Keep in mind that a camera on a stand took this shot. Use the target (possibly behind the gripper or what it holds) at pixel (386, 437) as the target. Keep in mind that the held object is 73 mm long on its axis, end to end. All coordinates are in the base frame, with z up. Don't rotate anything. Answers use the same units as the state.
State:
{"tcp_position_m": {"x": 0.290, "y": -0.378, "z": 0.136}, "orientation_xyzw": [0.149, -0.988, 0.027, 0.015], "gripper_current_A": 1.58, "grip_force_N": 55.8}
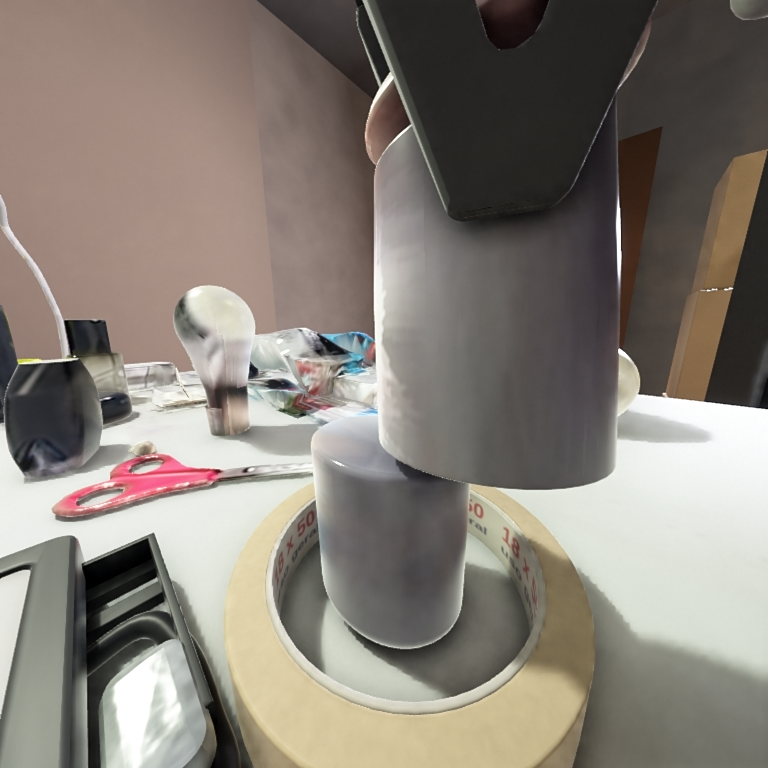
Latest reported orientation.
[0.149, -0.988, 0.027, 0.015]
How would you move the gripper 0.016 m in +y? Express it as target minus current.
{"x": 0.000, "y": 0.016, "z": 0.000}
